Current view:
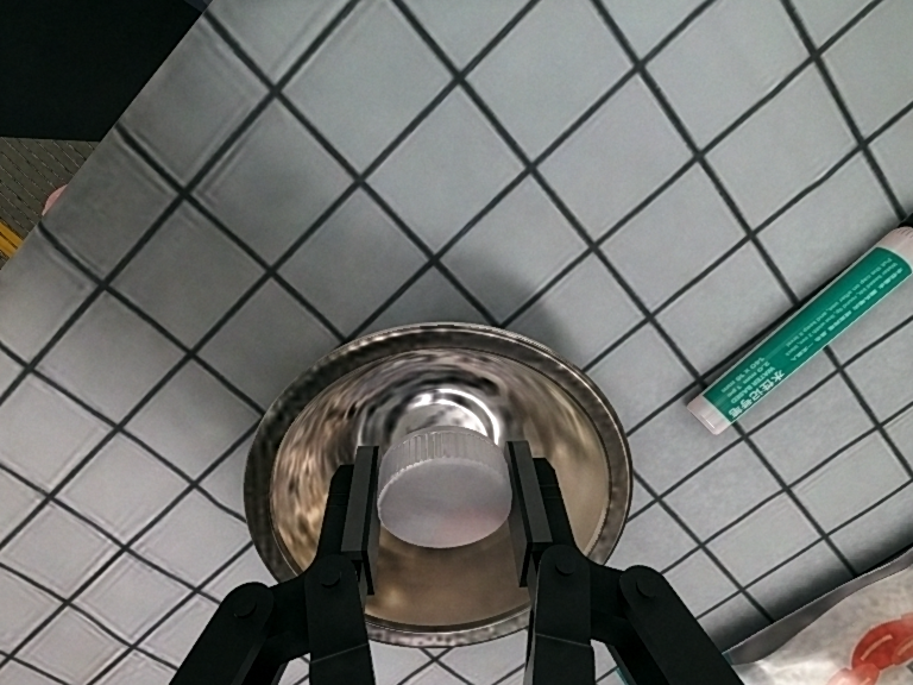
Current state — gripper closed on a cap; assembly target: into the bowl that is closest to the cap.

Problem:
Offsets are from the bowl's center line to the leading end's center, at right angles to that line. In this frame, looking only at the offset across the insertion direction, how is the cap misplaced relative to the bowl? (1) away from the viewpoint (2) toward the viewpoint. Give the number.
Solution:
2
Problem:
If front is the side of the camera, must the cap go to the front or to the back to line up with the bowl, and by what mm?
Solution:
To the back, 18.0 mm.
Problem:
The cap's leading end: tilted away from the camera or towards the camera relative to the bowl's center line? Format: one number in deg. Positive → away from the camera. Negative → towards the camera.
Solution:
-13
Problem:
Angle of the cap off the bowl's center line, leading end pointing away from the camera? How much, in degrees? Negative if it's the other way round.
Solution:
-13
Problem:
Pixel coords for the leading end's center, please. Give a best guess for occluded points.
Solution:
(443, 471)
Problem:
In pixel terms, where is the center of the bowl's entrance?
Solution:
(444, 505)
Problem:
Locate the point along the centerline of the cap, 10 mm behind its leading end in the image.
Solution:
(444, 496)
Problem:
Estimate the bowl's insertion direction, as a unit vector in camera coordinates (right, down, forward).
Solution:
[-0.06, -0.35, 0.94]
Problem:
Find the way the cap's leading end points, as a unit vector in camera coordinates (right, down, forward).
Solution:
[-0.06, -0.56, 0.83]
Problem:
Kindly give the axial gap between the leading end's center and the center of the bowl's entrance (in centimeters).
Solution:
0.55
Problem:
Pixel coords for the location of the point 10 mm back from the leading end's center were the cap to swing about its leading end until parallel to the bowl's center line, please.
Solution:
(444, 490)
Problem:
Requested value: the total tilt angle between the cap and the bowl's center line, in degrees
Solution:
13
